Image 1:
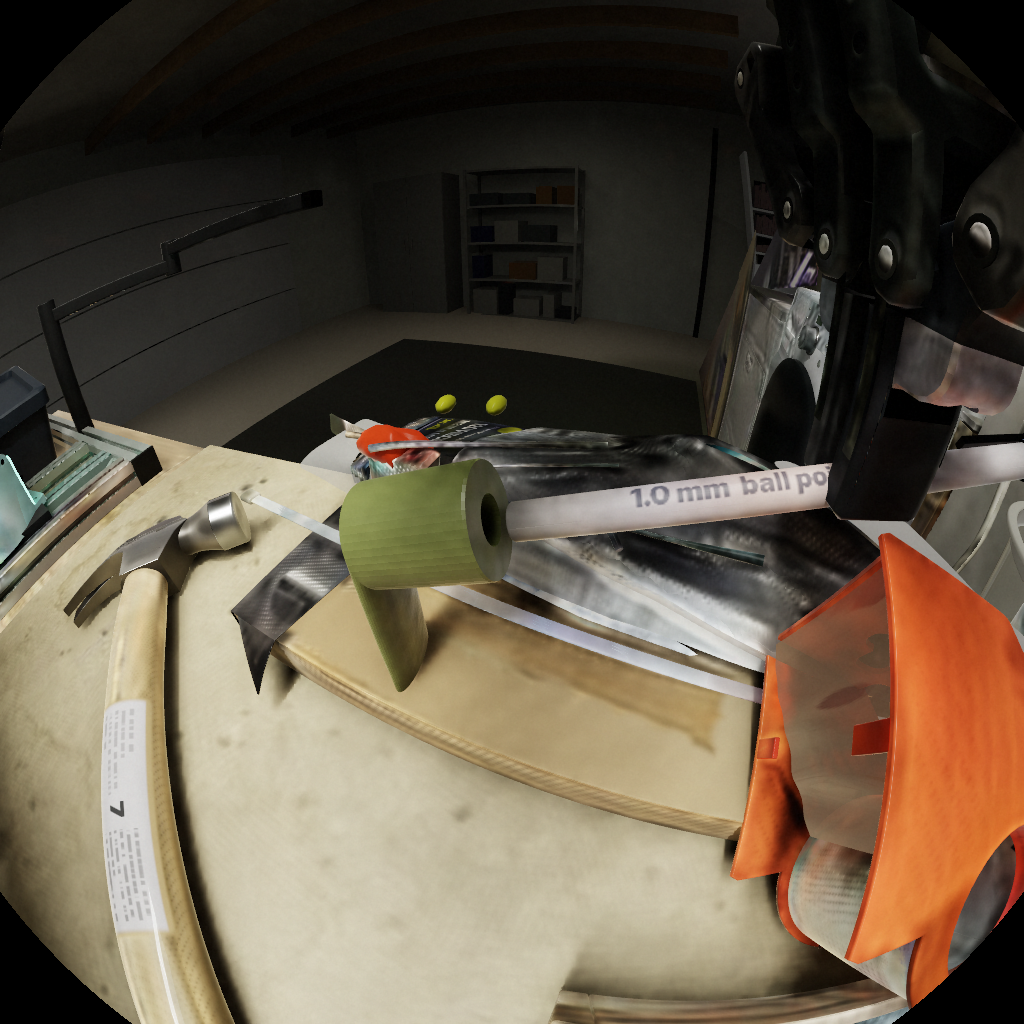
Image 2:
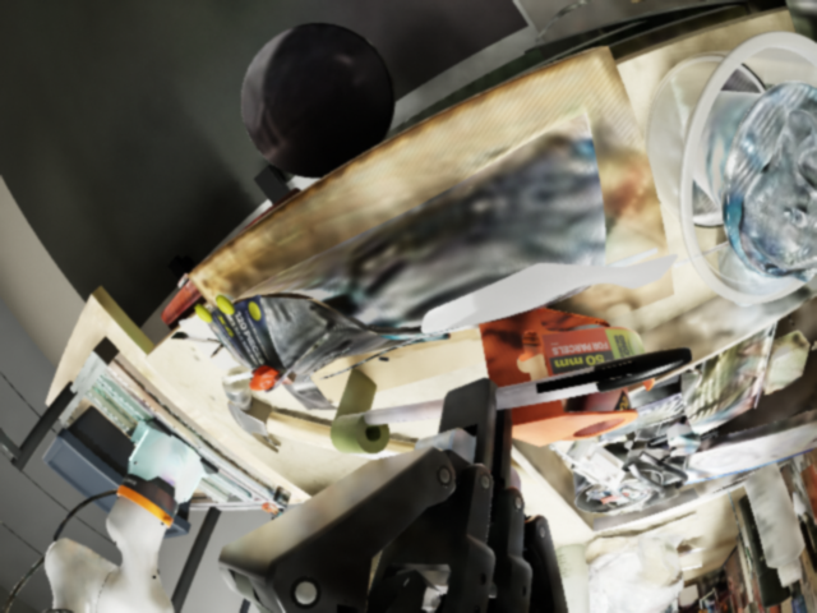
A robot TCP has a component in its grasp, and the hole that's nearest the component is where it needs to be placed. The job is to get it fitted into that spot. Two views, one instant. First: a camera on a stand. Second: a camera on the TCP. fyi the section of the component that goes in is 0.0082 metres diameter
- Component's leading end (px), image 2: [370, 417]
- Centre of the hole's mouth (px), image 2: [373, 433]
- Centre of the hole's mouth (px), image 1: [491, 519]
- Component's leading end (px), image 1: [512, 522]
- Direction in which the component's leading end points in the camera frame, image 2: [-0.67, 0.30, 0.68]
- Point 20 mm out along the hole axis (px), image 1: [600, 505]
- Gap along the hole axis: 1 mm
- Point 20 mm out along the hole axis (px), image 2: [396, 431]

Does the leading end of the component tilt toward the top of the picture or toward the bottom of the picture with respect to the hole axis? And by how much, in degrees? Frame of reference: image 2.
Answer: 0°
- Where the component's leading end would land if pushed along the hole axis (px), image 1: [507, 522]

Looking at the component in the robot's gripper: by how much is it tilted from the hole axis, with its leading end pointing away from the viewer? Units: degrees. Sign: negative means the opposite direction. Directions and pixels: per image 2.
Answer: -1
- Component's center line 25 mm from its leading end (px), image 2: [400, 413]
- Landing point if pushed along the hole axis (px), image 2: [368, 417]

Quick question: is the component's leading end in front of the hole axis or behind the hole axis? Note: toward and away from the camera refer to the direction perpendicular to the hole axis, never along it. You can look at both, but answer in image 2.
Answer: In front

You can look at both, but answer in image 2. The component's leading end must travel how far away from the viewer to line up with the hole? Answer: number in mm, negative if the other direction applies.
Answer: 2
